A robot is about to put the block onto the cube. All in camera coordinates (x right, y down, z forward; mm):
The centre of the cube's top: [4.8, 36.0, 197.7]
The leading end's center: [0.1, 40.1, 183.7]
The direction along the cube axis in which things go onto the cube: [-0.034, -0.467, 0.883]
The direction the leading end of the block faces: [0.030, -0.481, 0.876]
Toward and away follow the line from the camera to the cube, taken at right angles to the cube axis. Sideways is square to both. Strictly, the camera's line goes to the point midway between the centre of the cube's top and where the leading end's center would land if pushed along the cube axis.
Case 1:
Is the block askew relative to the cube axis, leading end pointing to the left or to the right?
Right
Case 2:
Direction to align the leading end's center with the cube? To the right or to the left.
Right
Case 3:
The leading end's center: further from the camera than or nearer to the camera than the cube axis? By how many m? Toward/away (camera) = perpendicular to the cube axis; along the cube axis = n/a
Nearer, 0.0032 m
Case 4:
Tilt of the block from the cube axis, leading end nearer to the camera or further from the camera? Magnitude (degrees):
Nearer, 1°
